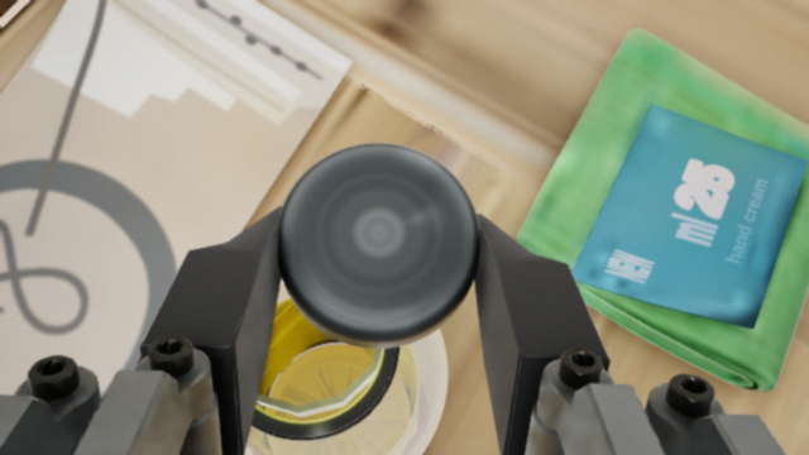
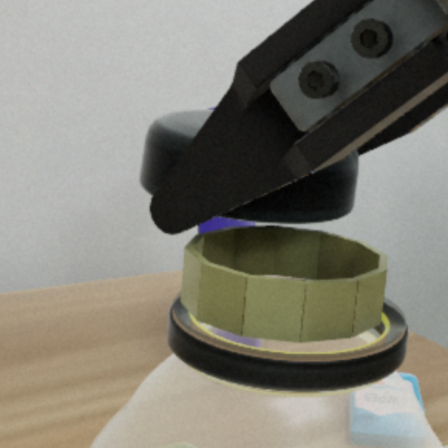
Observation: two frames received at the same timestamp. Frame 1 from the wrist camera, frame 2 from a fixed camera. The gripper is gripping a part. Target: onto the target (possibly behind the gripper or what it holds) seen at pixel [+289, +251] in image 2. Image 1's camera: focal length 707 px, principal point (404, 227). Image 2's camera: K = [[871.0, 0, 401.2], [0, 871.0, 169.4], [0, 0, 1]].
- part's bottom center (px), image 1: (378, 250)
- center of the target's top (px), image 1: (303, 325)
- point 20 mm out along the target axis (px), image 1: (294, 302)
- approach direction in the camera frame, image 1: [-0.05, 0.34, 0.94]
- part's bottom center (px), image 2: (248, 193)
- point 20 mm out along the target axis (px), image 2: (301, 138)
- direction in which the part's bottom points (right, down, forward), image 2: [-0.16, 0.97, 0.18]
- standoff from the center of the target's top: 5.3 mm
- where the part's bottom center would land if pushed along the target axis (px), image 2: (246, 220)
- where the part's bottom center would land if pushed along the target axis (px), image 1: (378, 258)
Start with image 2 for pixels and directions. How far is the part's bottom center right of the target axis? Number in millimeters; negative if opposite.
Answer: -8.4
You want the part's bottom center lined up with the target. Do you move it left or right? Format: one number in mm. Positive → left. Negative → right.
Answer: -8.4
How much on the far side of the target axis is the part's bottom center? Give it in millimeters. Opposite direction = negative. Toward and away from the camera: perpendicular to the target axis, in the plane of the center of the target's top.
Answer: 19.5
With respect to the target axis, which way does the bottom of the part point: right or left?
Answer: left
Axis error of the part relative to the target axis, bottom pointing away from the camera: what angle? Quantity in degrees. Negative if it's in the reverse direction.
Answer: 1
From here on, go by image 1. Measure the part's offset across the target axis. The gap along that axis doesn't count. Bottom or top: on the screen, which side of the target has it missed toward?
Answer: top
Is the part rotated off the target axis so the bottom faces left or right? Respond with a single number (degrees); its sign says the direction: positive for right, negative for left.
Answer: 0
